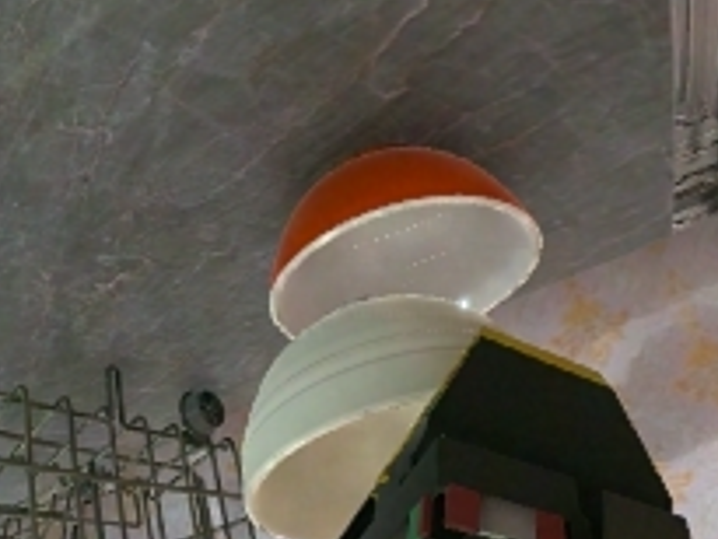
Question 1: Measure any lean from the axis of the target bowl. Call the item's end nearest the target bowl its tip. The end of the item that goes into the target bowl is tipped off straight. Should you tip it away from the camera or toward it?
toward
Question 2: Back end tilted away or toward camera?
toward
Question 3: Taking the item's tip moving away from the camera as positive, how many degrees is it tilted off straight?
11°
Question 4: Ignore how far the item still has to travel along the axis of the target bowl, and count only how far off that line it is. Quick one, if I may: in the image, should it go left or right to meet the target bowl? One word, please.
right
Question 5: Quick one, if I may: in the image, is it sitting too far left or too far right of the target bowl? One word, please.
left
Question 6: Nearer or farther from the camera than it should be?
nearer
